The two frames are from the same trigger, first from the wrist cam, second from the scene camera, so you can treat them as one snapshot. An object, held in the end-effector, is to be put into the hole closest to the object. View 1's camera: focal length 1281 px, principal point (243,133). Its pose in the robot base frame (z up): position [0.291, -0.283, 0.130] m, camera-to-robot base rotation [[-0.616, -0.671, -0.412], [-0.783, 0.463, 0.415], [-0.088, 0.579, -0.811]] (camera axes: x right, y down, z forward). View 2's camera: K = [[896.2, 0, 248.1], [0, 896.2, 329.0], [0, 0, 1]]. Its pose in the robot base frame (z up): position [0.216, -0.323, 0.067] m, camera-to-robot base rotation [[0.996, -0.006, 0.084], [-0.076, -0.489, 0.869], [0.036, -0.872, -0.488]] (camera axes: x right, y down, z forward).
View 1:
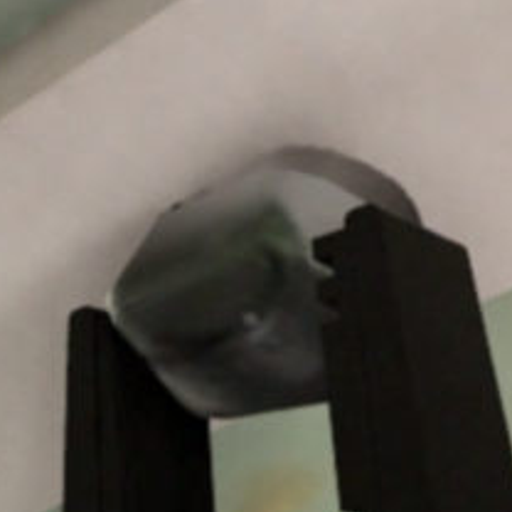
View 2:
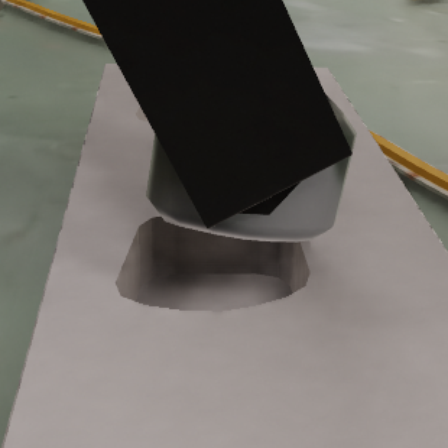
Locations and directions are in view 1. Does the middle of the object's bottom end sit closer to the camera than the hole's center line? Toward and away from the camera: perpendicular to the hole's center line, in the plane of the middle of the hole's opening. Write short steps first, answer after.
View 1: leading end at (291,254), hole at (293,240)
View 2: leading end at (237,216), hole at (212,257)
Let g be the gap along the axis, d the offset away from view 1's camera, and s the offset to the right in view 1
s ≈ -0.1 mm
In view 1 it looks 1.4 mm out along the axis: 0.65 g + 0.76 d = 1.4
In view 2 it looks 4.9 mm out along the axis: 0.91 g + 0.26 d - 0.33 s = 4.9
Solving: g = 6.4 mm, d = -3.6 mm
So: yes
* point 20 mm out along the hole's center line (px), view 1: (281,372)
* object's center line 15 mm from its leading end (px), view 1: (247,350)
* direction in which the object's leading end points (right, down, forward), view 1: [0.31, -0.54, 0.78]
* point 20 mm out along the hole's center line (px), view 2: (215,95)
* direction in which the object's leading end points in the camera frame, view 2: [-0.17, 0.93, 0.31]
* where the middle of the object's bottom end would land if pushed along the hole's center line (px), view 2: (236,265)
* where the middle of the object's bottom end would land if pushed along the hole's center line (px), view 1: (294,215)

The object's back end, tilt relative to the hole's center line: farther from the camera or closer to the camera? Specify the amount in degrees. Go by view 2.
farther, 11°

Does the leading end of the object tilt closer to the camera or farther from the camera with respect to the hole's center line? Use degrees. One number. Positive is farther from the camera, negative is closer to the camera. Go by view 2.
-11

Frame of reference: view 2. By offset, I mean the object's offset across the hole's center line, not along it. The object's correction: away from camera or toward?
Away from the camera.

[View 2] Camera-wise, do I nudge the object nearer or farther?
farther

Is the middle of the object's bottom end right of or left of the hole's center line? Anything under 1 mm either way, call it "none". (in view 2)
right

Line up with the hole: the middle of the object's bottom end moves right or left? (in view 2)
left
